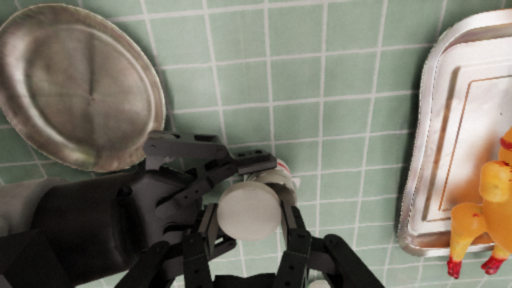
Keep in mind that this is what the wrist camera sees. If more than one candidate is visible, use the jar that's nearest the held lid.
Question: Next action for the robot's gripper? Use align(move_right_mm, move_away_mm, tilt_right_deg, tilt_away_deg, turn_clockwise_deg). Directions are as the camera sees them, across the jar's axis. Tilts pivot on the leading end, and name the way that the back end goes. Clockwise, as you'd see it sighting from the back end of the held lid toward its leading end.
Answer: align(18.6, -1.7, 1, 1, 0)

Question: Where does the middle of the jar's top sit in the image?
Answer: (270, 203)

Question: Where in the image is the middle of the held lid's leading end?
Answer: (249, 207)

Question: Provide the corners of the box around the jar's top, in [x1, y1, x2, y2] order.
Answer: [244, 180, 297, 223]

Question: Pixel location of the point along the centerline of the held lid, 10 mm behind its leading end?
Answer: (249, 215)

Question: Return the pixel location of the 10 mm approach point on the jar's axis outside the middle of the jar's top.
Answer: (272, 211)

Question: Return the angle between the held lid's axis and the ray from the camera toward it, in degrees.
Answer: 38.1

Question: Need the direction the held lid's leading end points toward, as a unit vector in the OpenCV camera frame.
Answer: [-0.01, -0.36, 0.93]

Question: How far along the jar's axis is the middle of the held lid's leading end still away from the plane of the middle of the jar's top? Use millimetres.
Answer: 1.8 mm

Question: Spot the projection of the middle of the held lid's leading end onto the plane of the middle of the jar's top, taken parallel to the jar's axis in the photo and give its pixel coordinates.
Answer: (249, 206)
